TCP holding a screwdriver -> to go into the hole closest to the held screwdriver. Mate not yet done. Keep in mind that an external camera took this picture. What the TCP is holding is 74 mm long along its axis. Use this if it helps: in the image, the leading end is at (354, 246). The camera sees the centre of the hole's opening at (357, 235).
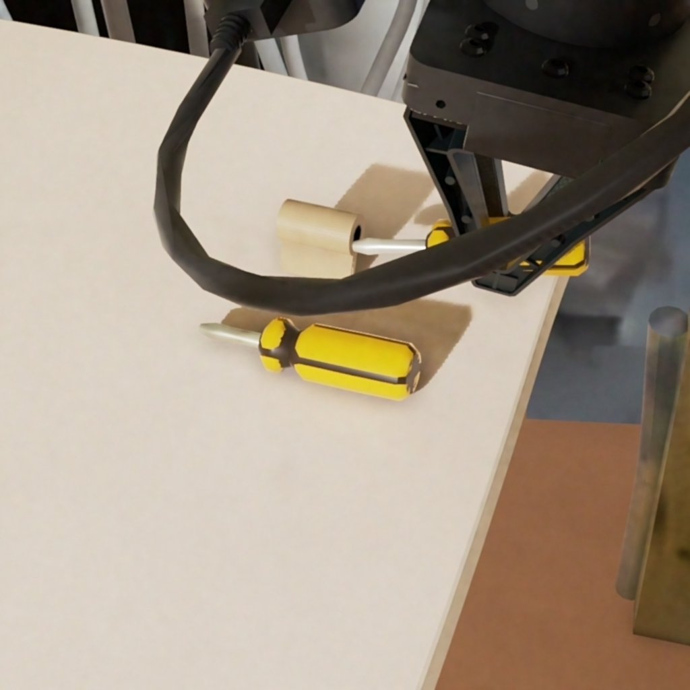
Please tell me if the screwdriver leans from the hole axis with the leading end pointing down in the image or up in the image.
Down
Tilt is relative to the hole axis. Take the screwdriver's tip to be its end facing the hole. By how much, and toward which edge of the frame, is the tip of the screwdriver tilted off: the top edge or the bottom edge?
12° toward the bottom edge
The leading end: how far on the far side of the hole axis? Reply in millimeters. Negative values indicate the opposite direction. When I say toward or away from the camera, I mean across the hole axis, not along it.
-4.1
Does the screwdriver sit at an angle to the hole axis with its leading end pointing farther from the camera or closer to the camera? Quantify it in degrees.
Farther, 1°
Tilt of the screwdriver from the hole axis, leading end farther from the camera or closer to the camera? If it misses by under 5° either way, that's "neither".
neither
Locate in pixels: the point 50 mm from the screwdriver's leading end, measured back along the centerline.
(508, 245)
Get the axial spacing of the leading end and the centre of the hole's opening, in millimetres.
1.2 mm
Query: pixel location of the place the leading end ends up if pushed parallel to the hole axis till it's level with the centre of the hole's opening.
(350, 245)
